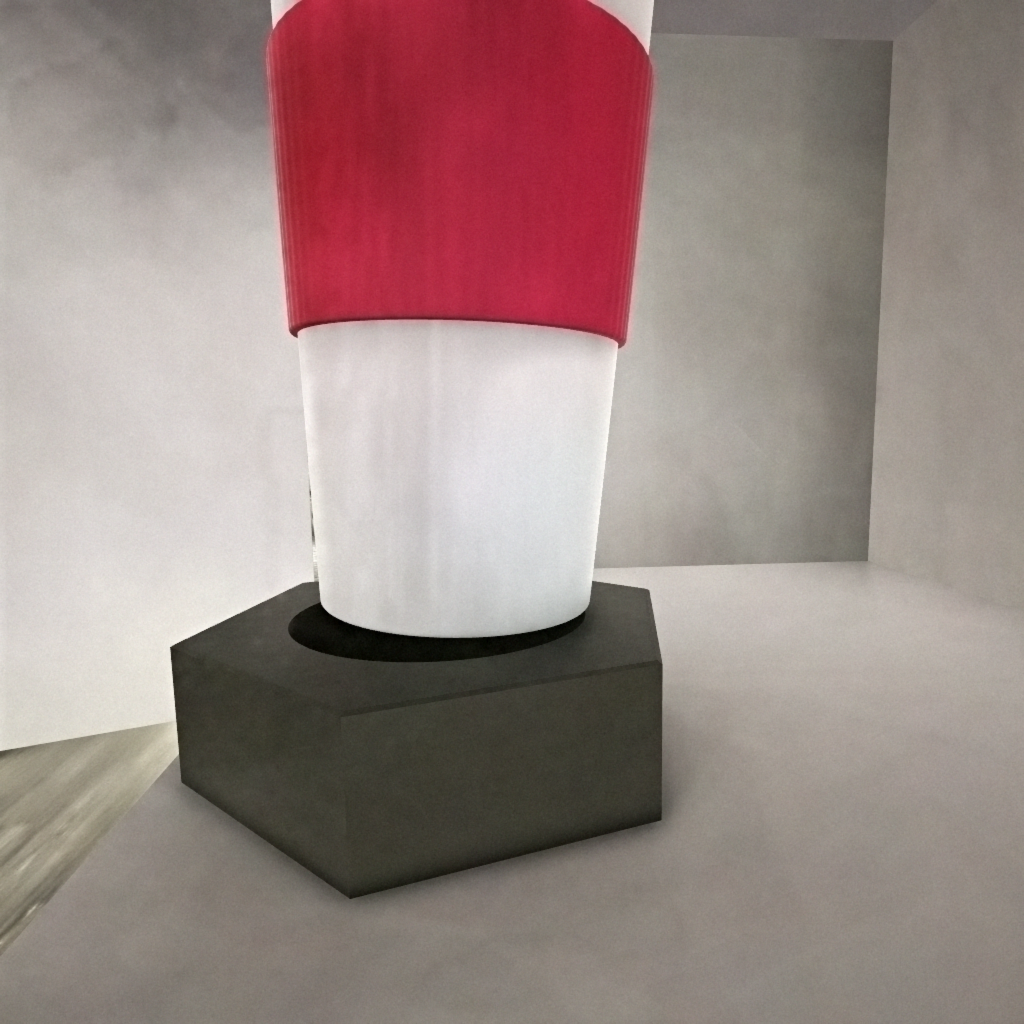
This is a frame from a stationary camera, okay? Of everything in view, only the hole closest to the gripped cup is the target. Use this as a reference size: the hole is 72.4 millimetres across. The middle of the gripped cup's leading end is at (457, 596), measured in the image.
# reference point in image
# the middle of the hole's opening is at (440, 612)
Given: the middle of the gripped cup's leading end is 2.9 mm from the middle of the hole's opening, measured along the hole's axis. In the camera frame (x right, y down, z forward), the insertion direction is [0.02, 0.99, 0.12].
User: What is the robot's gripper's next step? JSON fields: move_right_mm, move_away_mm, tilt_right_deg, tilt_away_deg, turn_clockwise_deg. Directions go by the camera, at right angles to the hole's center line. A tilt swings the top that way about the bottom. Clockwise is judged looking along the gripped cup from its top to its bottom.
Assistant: {"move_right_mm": -4.5, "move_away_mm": -3.9, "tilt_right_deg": -2, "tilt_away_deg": 1, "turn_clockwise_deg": 0}
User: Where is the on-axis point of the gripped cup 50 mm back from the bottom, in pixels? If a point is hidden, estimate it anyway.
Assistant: (460, 399)
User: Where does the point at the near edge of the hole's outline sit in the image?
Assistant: (439, 661)
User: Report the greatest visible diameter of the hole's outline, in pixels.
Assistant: 297 px
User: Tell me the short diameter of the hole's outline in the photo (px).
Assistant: 80 px
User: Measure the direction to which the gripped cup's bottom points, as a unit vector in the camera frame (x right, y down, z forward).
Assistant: [-0.02, 0.99, 0.13]
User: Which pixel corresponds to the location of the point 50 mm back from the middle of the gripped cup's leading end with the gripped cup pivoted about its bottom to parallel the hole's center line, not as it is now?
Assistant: (451, 399)
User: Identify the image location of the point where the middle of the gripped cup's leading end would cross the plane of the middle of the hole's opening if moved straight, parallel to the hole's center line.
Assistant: (457, 607)
